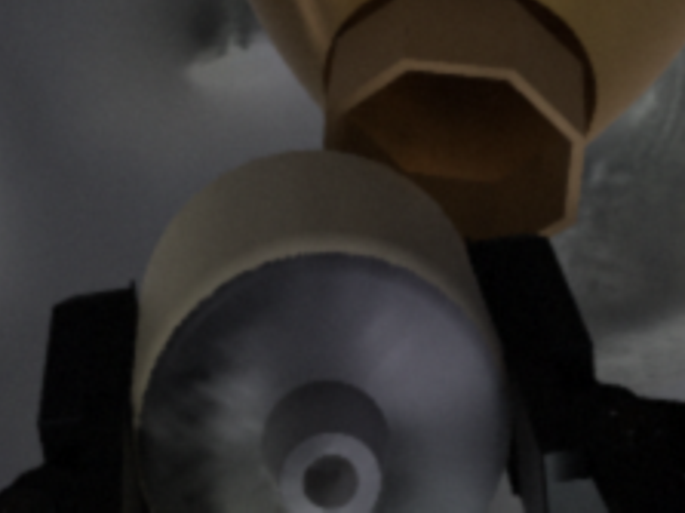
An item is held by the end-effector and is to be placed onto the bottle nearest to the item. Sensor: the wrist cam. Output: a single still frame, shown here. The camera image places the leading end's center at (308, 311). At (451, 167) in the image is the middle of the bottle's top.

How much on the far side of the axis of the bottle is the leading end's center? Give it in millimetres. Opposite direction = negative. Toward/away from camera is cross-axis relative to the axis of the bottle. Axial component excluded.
10

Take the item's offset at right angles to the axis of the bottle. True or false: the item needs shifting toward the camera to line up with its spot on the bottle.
True

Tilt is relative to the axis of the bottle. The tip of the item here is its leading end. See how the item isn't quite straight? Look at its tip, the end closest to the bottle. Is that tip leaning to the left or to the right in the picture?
Left

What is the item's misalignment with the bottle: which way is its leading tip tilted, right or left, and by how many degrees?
Left, 9 degrees

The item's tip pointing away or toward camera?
away

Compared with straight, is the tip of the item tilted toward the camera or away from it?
The tip is tilted 22° away from the camera.

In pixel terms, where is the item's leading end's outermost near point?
(316, 144)

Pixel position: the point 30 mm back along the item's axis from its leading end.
(328, 473)

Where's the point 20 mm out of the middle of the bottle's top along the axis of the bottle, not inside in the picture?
(443, 308)

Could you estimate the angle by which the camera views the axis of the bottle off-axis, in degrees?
42°

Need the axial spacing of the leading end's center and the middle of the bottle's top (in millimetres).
14 mm

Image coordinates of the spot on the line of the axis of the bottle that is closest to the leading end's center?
(445, 261)

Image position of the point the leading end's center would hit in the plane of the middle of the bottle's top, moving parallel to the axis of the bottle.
(323, 217)
